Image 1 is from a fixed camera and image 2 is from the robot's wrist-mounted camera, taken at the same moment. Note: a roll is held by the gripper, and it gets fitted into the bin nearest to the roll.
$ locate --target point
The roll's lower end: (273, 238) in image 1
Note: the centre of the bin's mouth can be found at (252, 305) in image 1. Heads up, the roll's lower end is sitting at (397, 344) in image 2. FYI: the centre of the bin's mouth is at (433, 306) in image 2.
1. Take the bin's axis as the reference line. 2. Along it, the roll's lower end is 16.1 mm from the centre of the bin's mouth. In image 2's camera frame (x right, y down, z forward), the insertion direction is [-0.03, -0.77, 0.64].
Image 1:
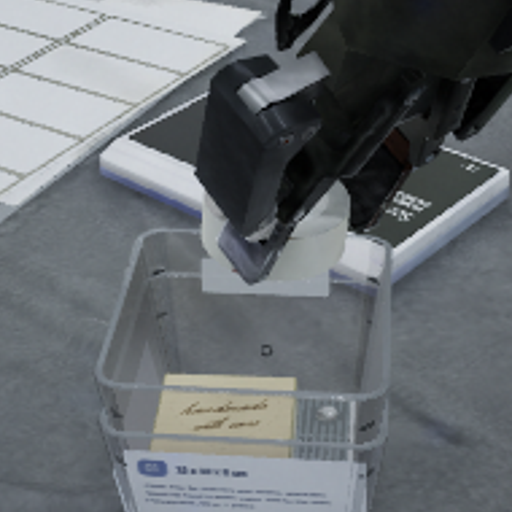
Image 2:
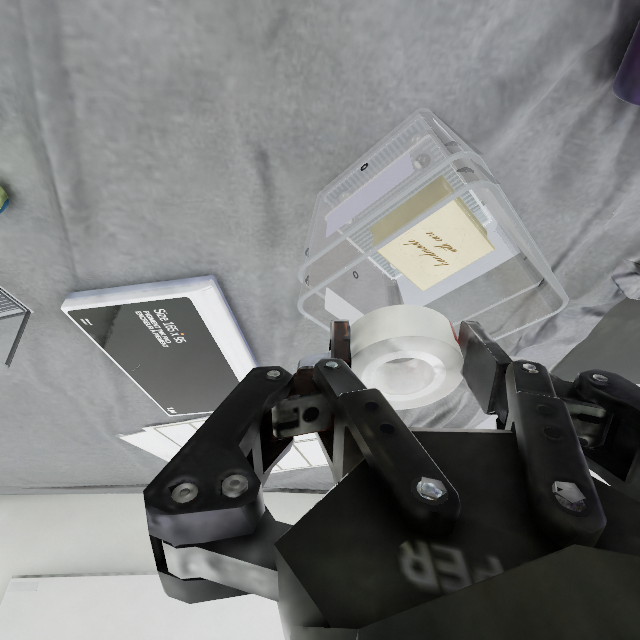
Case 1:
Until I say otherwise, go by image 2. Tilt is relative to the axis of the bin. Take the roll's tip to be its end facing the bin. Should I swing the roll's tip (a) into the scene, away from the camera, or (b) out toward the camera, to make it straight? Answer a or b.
b
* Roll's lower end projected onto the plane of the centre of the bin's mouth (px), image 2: (392, 318)
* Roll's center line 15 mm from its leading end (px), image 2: (401, 370)
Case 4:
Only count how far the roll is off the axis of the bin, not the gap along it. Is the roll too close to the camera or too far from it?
Too far
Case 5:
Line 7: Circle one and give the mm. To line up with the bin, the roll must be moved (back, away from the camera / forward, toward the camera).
Forward, toward the camera, 2.7 mm
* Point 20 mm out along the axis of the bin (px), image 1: (251, 259)
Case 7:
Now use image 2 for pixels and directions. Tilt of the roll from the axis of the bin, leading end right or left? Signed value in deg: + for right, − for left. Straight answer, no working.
0
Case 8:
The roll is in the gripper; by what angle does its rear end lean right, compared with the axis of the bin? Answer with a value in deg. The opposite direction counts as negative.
0
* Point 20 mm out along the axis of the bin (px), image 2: (443, 339)
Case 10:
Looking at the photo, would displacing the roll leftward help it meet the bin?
No
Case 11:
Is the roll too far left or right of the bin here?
left
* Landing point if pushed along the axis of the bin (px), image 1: (274, 274)
